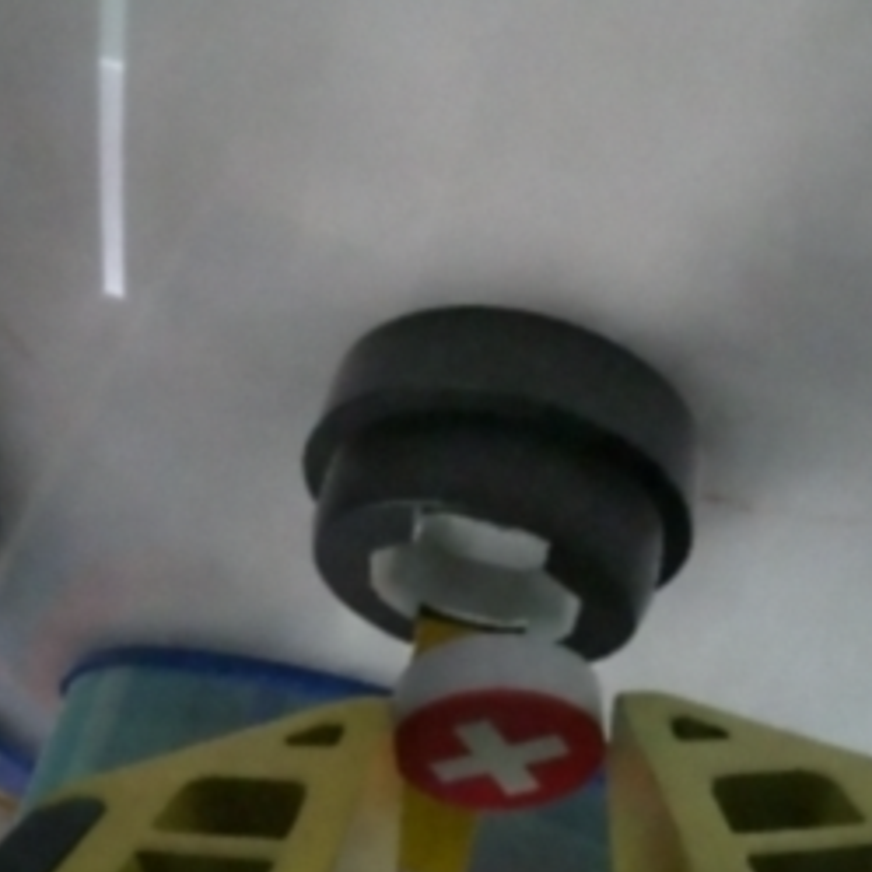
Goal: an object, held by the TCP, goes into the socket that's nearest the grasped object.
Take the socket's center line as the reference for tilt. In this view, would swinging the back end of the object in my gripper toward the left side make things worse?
No
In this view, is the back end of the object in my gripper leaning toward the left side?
No
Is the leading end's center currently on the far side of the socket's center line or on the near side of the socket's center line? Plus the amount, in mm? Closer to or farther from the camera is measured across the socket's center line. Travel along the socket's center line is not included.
near side, 8.3 mm
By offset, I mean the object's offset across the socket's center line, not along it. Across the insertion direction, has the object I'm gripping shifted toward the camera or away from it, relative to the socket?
It has shifted toward the camera.
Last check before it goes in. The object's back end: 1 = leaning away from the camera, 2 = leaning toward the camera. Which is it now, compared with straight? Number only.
2
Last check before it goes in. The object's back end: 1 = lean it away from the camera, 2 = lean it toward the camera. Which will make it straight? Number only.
1
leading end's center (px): (497, 696)
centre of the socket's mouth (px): (472, 592)
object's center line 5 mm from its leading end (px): (498, 735)
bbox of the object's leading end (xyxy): [395, 631, 601, 752]
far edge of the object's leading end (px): (487, 752)
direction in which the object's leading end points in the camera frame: [0.00, -0.62, 0.78]
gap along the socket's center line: 15.7 mm
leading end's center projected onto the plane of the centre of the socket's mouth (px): (527, 571)
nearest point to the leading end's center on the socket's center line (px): (441, 709)
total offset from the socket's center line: 10.0 mm
